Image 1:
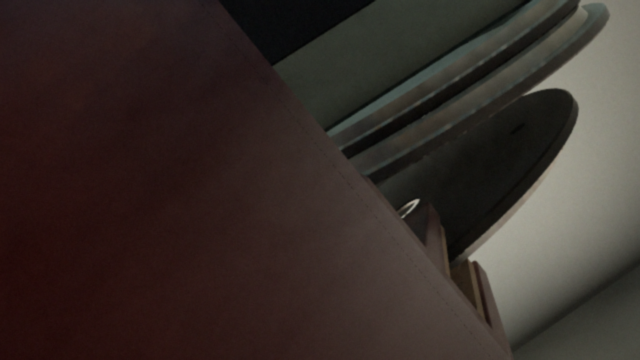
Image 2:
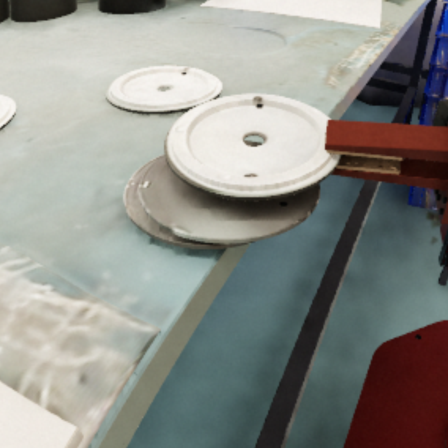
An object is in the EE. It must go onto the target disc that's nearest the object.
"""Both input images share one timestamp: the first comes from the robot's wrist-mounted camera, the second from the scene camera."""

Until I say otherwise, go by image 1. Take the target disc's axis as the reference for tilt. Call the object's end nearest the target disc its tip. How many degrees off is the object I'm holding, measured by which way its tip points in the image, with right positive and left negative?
-7°

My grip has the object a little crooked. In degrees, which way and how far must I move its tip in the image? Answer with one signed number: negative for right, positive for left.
-7°

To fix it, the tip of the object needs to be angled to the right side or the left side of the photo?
It needs to be angled to the right side.

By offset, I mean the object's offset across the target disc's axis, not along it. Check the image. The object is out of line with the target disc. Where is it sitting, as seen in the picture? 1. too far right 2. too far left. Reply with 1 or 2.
2

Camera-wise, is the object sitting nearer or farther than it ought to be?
nearer
